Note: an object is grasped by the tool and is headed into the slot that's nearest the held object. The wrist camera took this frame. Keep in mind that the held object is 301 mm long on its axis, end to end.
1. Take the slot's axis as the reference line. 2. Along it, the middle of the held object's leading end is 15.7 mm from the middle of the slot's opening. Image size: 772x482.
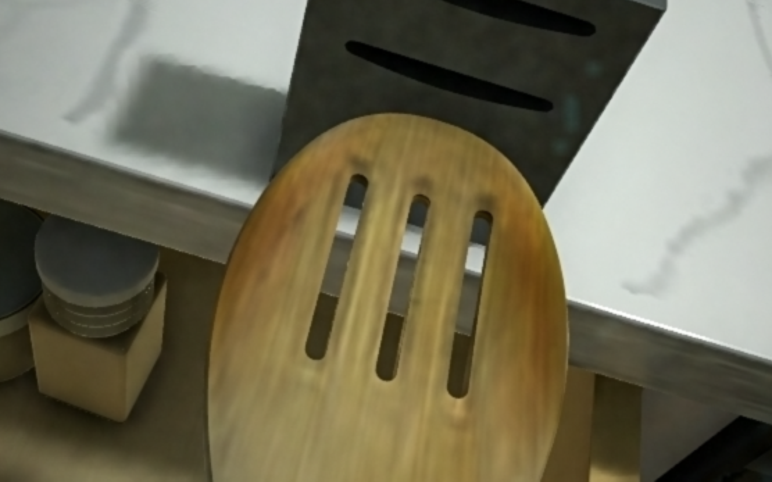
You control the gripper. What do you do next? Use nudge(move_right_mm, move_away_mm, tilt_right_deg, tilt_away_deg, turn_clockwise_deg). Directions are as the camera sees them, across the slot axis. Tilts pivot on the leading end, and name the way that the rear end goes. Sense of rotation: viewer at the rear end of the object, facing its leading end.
nudge(0.2, 3.5, 0, -1, 0)

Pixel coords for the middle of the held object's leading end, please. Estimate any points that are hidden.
(439, 122)

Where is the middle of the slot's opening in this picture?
(448, 80)

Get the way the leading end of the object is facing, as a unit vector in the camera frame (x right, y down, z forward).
[0.17, -0.78, 0.60]

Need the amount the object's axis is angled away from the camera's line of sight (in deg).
48

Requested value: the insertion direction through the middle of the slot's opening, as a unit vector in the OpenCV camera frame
[0.17, -0.77, 0.61]

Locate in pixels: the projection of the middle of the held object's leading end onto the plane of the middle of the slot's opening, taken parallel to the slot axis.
(450, 68)

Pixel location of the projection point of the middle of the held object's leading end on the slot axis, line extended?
(437, 133)

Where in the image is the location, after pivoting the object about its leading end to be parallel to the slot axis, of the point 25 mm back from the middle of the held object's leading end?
(418, 219)

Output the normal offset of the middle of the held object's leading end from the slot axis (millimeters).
3.5
